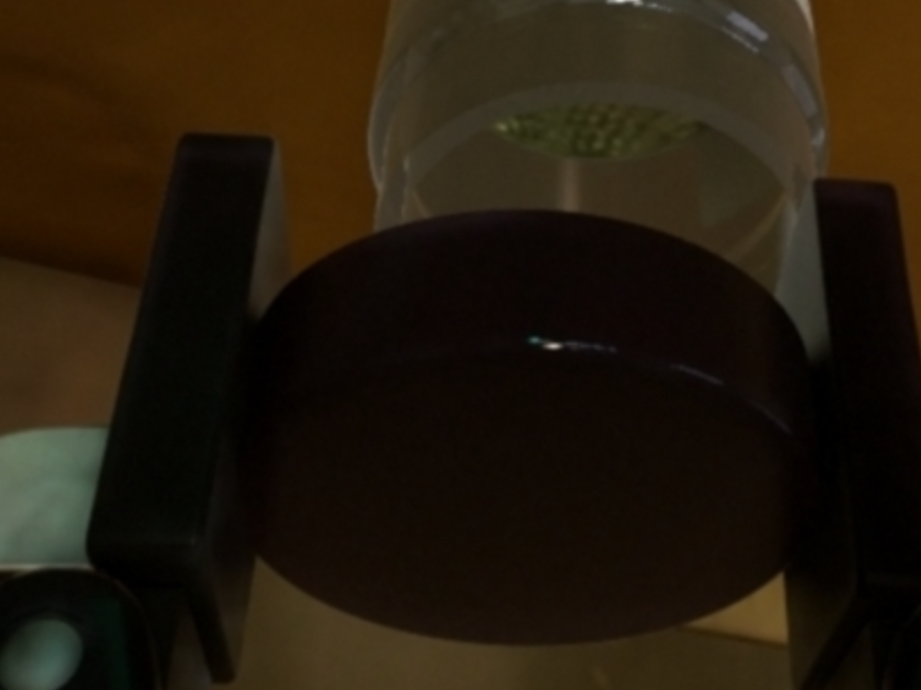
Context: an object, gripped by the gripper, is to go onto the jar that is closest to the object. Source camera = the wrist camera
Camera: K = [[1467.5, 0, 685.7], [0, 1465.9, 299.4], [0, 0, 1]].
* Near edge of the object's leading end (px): (530, 205)
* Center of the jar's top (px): (601, 258)
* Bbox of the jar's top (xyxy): [372, 82, 821, 400]
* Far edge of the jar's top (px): (596, 401)

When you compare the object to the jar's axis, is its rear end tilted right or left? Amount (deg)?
0 degrees
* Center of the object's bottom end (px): (533, 390)
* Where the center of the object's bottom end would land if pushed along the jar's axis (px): (537, 271)

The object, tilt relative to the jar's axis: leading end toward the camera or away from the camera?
Toward
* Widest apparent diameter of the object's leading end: 560 px
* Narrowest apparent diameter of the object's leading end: 321 px
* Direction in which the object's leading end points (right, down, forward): [-0.03, -0.78, 0.62]

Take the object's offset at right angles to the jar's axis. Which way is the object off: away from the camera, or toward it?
away
